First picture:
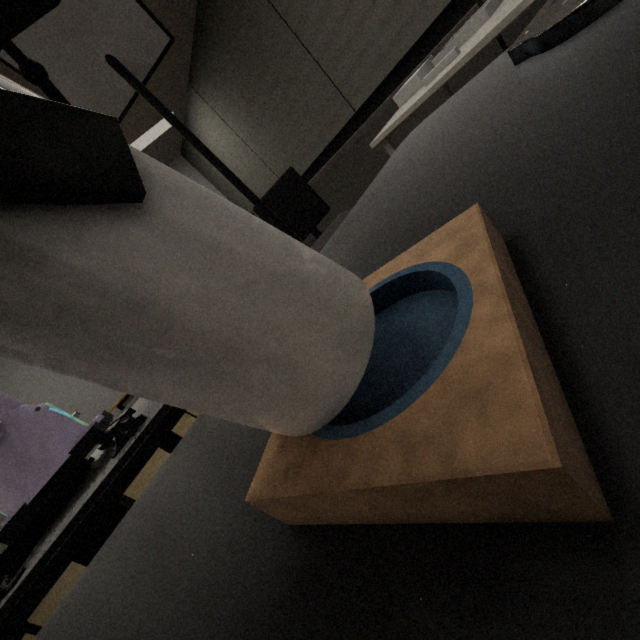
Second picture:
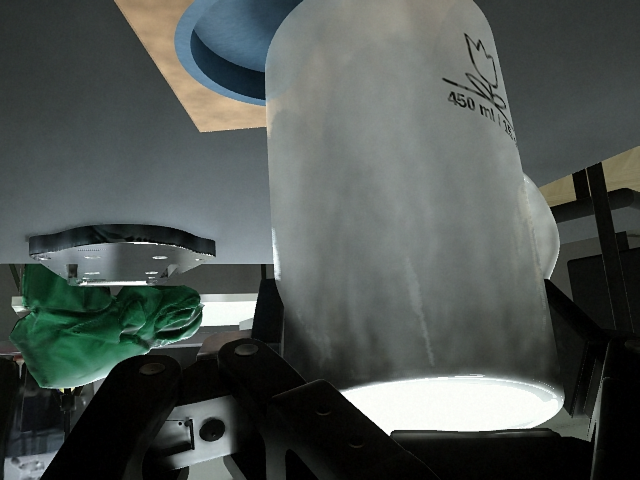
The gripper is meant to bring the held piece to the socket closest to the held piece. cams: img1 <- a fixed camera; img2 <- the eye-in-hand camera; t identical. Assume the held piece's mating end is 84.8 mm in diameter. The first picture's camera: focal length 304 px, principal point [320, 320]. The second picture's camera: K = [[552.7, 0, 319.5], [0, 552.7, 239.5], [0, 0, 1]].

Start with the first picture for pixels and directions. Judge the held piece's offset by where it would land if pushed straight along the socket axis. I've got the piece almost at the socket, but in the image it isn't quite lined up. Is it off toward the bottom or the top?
bottom
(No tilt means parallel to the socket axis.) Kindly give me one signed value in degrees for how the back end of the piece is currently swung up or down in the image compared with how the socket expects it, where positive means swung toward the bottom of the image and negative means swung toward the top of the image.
+13°
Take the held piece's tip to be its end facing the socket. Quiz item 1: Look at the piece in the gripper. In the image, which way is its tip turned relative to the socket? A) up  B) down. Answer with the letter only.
A
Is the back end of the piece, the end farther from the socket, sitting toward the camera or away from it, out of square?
Toward the camera
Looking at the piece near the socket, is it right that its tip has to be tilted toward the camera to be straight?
Yes
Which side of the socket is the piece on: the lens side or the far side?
the far side
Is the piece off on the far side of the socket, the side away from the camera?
Yes
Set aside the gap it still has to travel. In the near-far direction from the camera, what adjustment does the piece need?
Move it nearer the camera.
